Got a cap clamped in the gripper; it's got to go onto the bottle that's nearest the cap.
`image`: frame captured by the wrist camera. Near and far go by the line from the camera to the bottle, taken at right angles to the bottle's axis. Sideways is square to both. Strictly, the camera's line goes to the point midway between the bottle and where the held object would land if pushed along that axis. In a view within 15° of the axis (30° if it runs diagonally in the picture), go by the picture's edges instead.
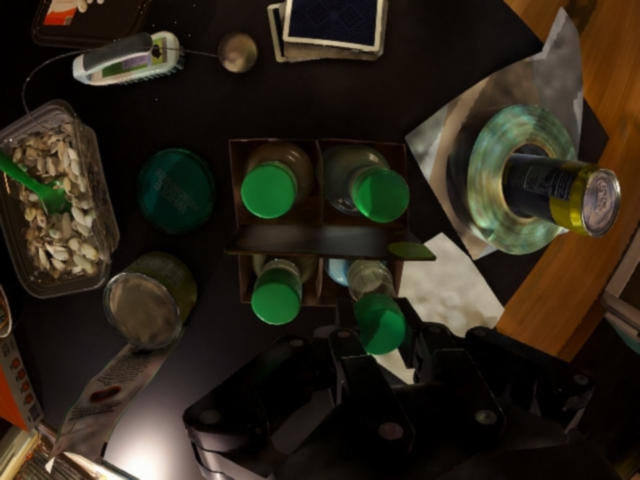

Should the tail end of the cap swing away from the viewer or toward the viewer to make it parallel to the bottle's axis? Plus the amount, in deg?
away, 5°
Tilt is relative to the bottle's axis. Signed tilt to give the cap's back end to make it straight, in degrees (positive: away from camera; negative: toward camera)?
+5°
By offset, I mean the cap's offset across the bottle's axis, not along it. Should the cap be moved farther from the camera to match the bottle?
No
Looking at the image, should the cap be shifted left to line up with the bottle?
No
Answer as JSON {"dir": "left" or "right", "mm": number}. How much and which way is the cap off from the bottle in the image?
{"dir": "left", "mm": 5.6}
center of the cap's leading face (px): (374, 315)
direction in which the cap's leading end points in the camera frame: [-0.02, -0.21, 0.98]
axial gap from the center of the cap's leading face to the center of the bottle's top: 8.7 mm
